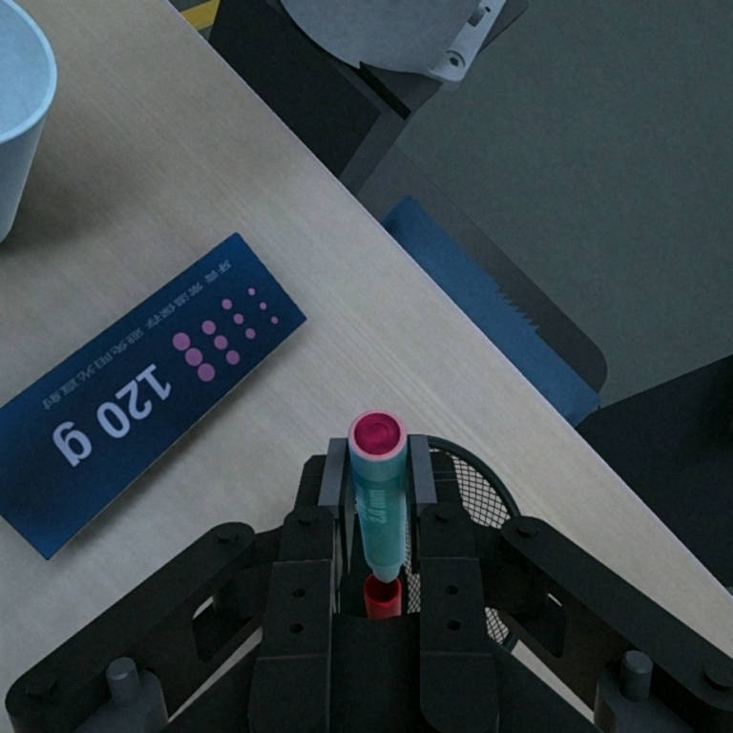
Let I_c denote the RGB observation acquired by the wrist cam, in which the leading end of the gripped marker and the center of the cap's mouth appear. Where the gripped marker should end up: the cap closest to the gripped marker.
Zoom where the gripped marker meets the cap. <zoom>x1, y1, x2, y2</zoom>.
<zoom>320, 530, 430, 640</zoom>
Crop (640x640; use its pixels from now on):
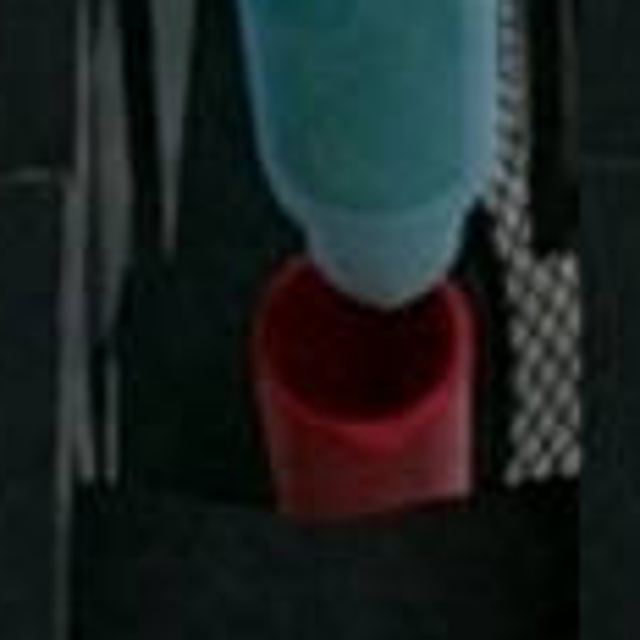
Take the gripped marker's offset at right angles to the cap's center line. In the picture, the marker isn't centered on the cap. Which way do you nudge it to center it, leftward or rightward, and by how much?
Leftward, 2 mm
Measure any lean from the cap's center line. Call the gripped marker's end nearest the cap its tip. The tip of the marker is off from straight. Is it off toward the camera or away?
away
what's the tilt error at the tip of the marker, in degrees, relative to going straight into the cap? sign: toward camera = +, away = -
-12.8°
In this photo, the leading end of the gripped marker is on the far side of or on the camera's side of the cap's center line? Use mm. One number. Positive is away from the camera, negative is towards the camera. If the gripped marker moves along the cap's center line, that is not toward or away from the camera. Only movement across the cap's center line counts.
2
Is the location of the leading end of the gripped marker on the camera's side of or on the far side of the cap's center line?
far side
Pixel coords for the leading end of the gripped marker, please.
x=388, y=286
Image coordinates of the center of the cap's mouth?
x=360, y=334
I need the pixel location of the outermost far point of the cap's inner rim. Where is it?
x=354, y=250
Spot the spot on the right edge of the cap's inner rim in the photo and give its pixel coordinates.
x=452, y=327
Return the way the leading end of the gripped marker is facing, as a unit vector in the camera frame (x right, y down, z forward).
[0.04, 0.56, 0.83]
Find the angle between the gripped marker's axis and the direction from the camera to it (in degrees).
16.2
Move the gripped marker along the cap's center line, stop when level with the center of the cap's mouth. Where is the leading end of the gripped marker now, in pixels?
x=390, y=309
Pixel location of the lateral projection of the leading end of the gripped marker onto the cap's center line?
x=359, y=311
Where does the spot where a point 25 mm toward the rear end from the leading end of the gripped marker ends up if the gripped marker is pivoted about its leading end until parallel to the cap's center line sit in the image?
x=375, y=108
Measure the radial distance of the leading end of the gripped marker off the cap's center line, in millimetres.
3
